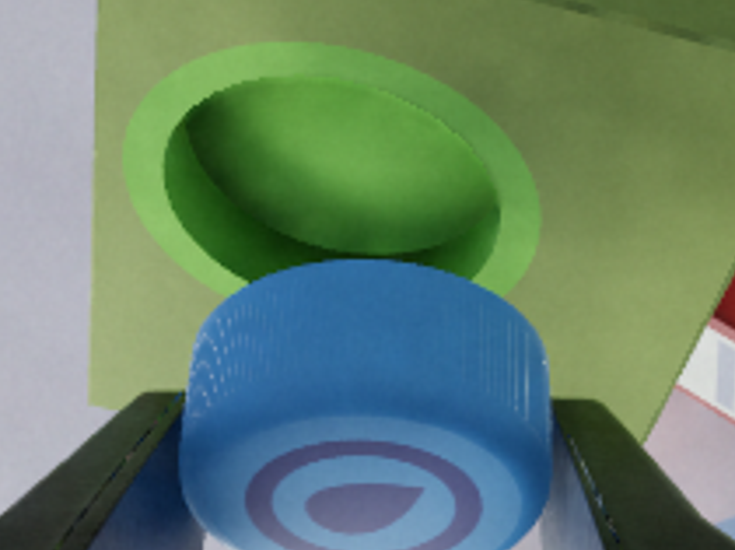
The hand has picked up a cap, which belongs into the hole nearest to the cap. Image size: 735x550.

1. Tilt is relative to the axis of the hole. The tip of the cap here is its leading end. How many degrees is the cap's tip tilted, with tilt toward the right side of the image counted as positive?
-7°

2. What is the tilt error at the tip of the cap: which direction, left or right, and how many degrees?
Left, 7°

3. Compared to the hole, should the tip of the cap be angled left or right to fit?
Right.

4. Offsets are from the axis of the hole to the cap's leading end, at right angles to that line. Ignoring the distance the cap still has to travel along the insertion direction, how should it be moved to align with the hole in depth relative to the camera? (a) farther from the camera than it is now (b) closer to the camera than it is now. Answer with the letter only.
b

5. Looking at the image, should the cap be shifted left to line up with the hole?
Yes
